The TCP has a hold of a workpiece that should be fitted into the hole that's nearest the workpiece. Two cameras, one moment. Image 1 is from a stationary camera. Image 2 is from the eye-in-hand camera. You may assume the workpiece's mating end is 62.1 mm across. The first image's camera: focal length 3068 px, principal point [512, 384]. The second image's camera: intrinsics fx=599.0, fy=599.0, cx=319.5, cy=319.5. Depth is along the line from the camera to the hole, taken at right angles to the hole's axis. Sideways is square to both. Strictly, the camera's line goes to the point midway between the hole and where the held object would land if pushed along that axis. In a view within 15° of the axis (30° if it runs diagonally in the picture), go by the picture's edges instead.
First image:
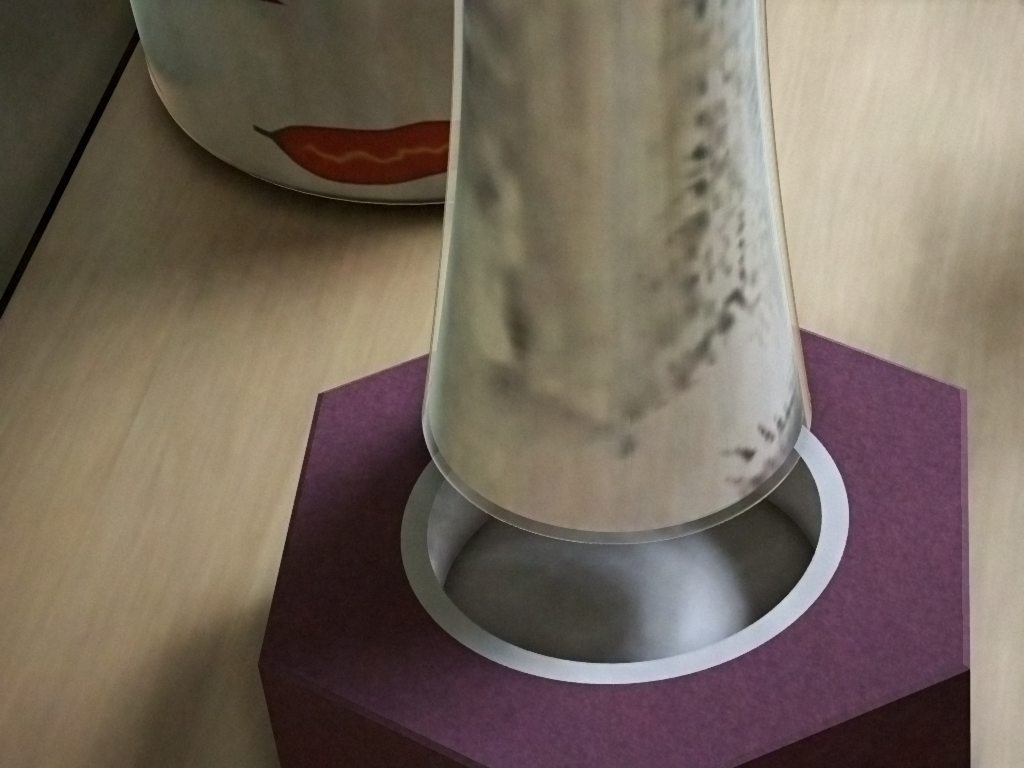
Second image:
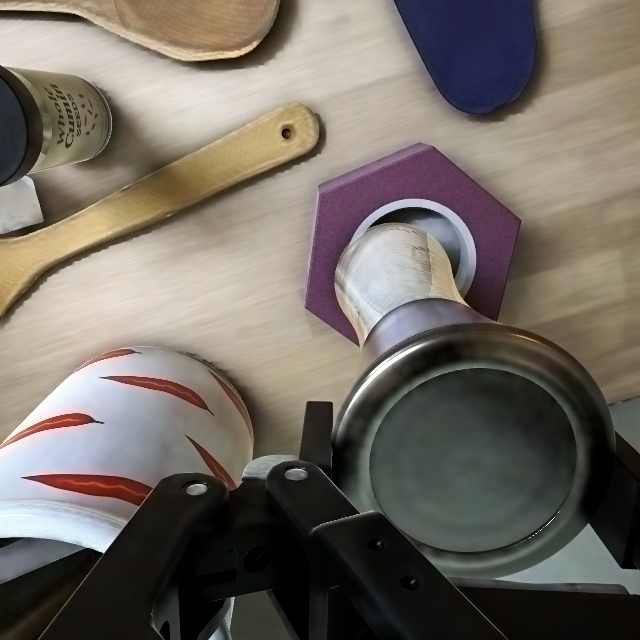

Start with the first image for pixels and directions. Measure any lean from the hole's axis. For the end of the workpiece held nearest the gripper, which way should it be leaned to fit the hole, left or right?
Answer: left
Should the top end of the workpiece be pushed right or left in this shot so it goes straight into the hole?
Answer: Left.
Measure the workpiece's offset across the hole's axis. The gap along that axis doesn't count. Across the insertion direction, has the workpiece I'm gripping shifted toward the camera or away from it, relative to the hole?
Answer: It has shifted away from the camera.
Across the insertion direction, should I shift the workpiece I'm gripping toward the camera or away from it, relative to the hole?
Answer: I should shift it toward the camera.
